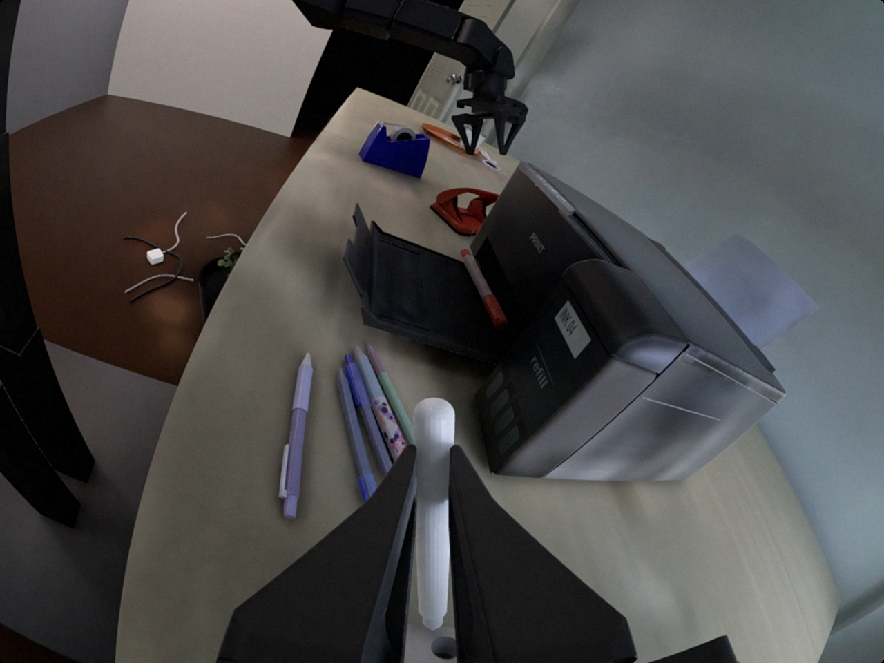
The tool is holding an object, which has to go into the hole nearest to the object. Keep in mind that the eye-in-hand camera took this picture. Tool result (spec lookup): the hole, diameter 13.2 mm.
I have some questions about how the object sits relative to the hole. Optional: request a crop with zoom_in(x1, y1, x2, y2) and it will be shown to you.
zoom_in(380, 543, 500, 663)
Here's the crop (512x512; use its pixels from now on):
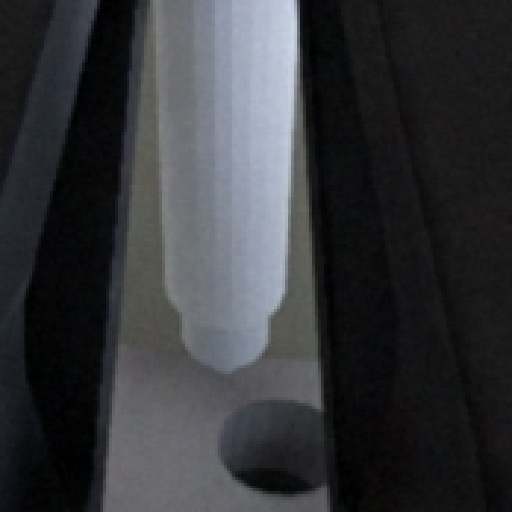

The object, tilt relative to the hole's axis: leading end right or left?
Right

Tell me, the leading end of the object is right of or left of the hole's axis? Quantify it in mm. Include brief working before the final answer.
Leading end at [225, 368], hole at [282, 446]
Gap along the axis ≈ 1.4 mm
Pushed straight in, it lands at [224, 375]
Its miss has a component of 70.6 px left
Scale that way ≈ 9.61 px/mm
Offset = 70.6 / 9.61 = 7.3 mm
So: 7.3 mm left

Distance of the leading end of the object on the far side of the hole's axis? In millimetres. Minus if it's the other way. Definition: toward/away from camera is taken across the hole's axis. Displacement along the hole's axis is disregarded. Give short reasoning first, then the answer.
Leading end at [225, 368], hole at [282, 446]
Gap along the axis ≈ 1.4 mm
Pushed straight in, it lands at [224, 375]
Its miss has a component of 61.6 px farther from the camera
Scale that way ≈ 7.07 px/mm
Offset = 61.6 / 7.07 = 8.7 mm
So: 8.7

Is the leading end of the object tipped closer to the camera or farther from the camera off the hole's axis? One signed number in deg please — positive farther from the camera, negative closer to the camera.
6

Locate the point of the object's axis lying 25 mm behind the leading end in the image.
[225, 245]

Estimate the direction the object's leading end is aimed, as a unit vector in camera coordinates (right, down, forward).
[-0.02, 0.97, 0.25]

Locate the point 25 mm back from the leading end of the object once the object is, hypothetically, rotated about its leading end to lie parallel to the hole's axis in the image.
[248, 227]

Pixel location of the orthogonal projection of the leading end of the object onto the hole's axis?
[283, 439]
